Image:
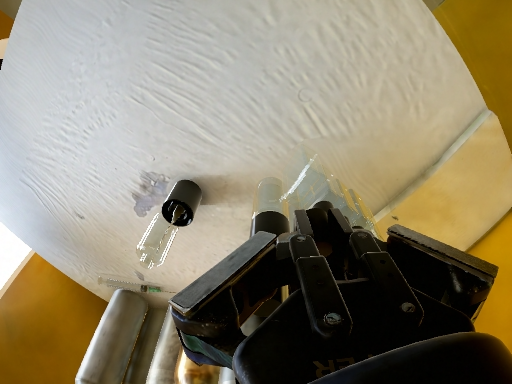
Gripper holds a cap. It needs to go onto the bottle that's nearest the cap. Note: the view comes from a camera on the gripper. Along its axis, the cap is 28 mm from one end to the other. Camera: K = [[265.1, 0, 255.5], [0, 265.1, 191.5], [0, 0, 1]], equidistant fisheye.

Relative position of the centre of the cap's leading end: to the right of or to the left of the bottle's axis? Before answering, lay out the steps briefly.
Leading end at (313, 217), bottle at (306, 197)
Gap along the axis ≈ 20.3 mm
Pushed straight on, it lands at (309, 201)
Its miss has a component of 2.7 px to the right
Scale that way ≈ 1.34 px/mm
Offset = 2.7 / 1.34 = 2.0 mm
Final answer: Right
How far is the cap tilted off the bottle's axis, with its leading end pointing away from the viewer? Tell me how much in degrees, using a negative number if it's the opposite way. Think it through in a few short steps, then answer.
If it were straight, the cap would be seen about 38° from end-on
It's seen about 50° from end-on
Its tail end leans 50 - 38 = 12° away from the viewer, so its leading end points toward the viewer
Final answer: -12
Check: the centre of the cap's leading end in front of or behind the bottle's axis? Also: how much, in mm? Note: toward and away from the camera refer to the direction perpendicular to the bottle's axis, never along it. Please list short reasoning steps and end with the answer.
Leading end at (313, 217), bottle at (306, 197)
Gap along the axis ≈ 20.3 mm
Pushed straight on, it lands at (309, 201)
Its miss has a component of 4.1 px away from the viewer
Scale that way ≈ 1.11 px/mm
Offset = 4.1 / 1.11 = 3.7 mm
Final answer: Behind, 3.7 mm
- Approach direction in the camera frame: [0.05, -0.52, 0.85]
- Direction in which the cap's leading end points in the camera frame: [0.01, -0.68, 0.73]
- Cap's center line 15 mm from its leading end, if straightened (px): (316, 231)
